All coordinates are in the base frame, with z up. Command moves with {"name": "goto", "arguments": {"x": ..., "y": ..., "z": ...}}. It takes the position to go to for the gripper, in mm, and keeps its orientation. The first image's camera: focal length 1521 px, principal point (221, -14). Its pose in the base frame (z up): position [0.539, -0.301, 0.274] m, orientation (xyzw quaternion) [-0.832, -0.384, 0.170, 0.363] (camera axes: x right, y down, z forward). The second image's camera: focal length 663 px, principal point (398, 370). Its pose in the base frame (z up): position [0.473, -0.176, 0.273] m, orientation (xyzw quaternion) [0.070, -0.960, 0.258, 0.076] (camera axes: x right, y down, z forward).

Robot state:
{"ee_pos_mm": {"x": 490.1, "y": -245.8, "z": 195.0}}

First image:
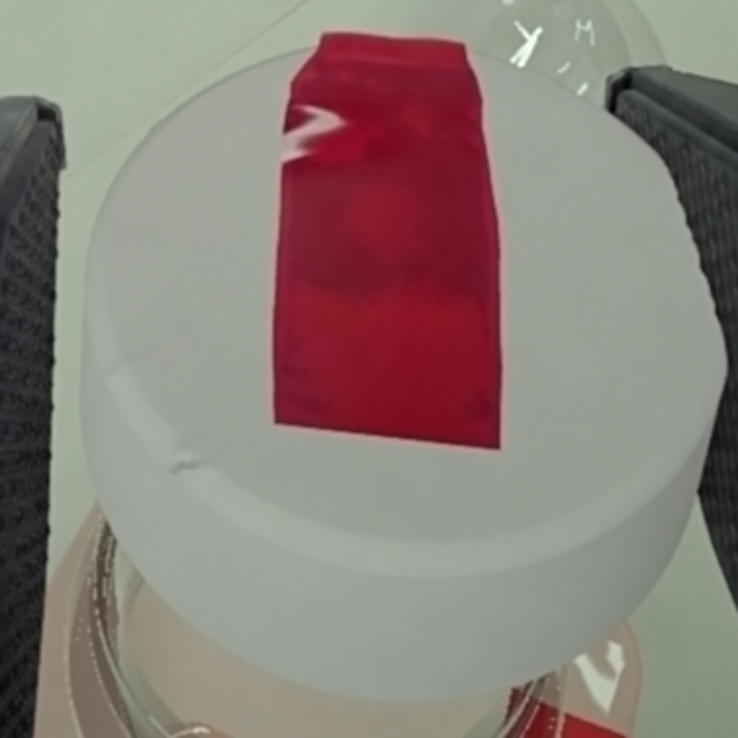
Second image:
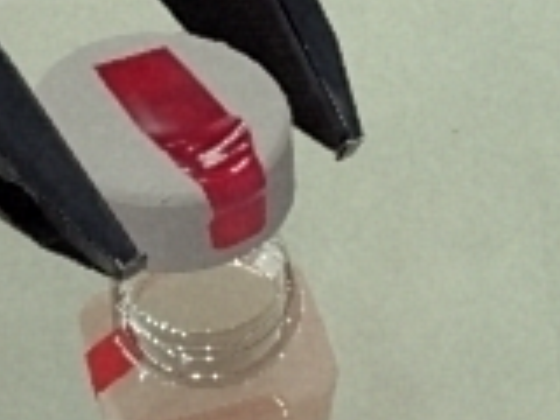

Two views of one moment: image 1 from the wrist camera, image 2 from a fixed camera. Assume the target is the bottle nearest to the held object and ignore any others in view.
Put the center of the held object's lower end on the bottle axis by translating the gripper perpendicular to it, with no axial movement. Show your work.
Now at {"x": 490.1, "y": -245.8, "z": 195.0}
Move by {"x": -2.6, "y": -2.0, "z": 0.0}
x: 490.1 - 2.6 = 487.5
y: -245.8 - 2.0 = -247.8
z: 195.0 + 0.0 = 195.0
Answer: {"name": "goto", "arguments": {"x": 487.5, "y": -247.8, "z": 195.0}}

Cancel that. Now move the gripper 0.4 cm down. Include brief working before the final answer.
Now at {"x": 490.1, "y": -245.8, "z": 195.0}
Move by {"x": 0.0, "y": 0.0, "z": -4.0}
x: 490.1 + 0.0 = 490.1
y: -245.8 + 0.0 = -245.8
z: 195.0 - 4.0 = 191.0
Answer: {"name": "goto", "arguments": {"x": 490.1, "y": -245.8, "z": 191.0}}
